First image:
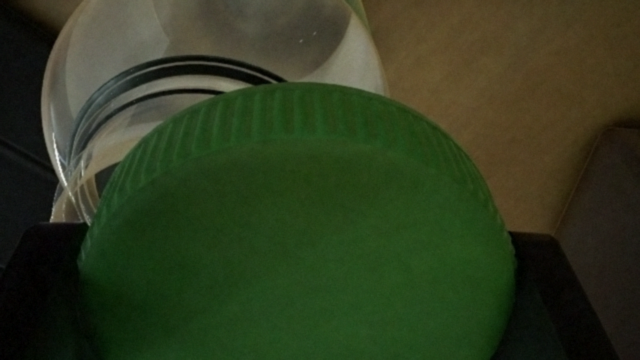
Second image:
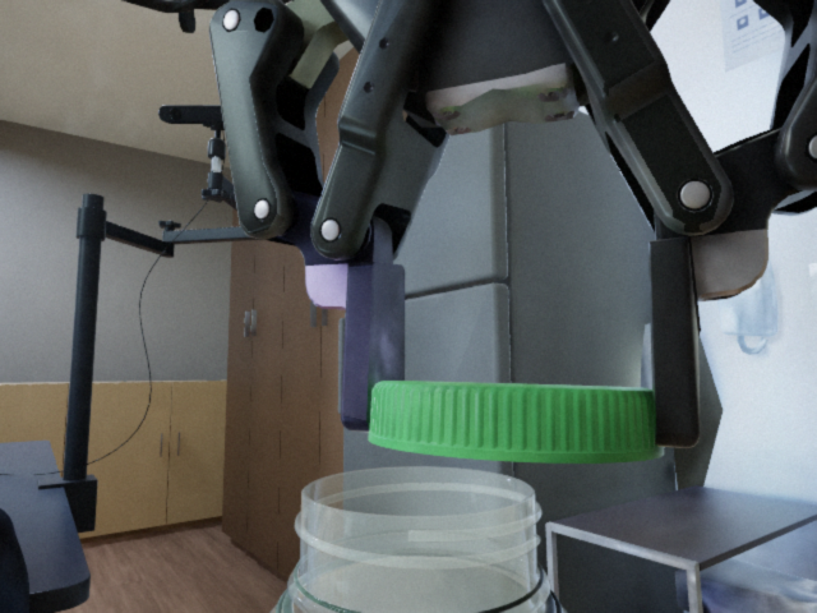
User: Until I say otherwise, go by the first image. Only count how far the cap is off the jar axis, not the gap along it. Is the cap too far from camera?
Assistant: No
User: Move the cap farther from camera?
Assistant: Yes
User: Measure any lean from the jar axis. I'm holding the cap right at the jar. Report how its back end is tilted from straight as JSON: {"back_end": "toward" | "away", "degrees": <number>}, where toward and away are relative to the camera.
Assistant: {"back_end": "toward", "degrees": 2}
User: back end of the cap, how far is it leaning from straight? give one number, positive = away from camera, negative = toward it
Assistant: -2°
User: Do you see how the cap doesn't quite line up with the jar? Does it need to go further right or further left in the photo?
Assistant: It needs to go further left.
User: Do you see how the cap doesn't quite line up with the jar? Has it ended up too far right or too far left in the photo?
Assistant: It's ended up too far right.
